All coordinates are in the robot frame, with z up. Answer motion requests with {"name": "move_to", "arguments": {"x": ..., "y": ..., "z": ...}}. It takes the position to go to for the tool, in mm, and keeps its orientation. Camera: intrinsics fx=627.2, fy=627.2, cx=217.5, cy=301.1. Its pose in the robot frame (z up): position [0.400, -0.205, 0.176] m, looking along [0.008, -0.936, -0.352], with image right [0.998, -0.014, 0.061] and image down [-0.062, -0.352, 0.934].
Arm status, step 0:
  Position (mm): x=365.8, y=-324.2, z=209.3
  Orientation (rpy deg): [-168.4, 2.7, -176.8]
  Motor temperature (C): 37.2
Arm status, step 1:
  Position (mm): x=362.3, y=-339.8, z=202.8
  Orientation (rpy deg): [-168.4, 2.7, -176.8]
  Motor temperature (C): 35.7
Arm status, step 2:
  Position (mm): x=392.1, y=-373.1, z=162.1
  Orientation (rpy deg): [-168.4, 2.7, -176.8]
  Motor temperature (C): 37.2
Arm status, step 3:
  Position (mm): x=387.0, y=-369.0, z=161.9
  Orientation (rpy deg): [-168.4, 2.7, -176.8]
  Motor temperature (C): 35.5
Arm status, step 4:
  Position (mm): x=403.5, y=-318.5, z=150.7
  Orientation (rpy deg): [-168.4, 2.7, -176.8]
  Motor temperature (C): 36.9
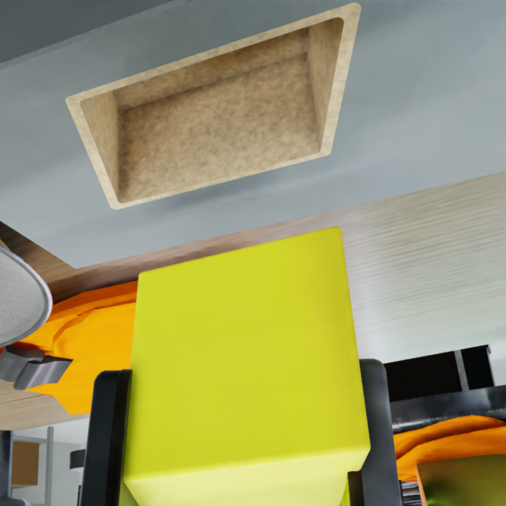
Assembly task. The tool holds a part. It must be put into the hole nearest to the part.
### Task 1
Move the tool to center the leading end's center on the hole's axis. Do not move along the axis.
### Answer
{"name": "move_to", "arguments": {"x": 400.2, "y": -295.5, "z": 150.7}}
